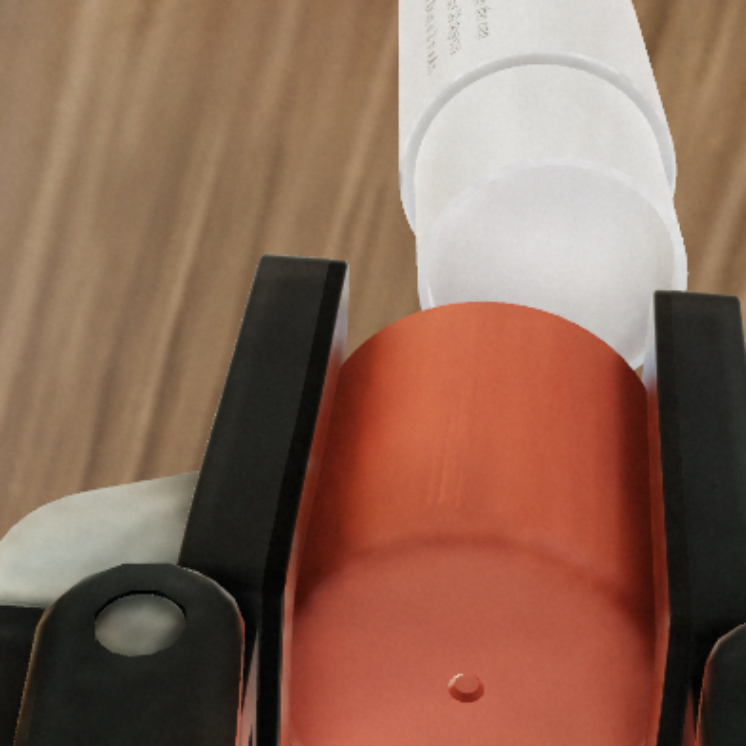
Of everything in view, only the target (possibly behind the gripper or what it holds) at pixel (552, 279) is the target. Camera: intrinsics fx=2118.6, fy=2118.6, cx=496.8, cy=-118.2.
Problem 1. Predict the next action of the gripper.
Swing the held object's rear end 6° right and 2° closer to the camera, pivoting on its leading end. Shift the held object 6.6 mm right and 3.2 mm closer to the camera. Then guide it straight on.
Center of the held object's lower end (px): (489, 448)
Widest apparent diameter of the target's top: 270 px
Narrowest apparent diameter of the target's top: 237 px
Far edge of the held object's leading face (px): (507, 588)
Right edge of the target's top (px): (688, 263)
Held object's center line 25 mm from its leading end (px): (466, 680)
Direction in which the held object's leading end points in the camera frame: [0.06, -0.37, 0.93]
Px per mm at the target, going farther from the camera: 10.4
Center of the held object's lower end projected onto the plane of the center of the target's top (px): (479, 321)
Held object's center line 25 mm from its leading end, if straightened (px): (507, 664)
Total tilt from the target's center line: 7°
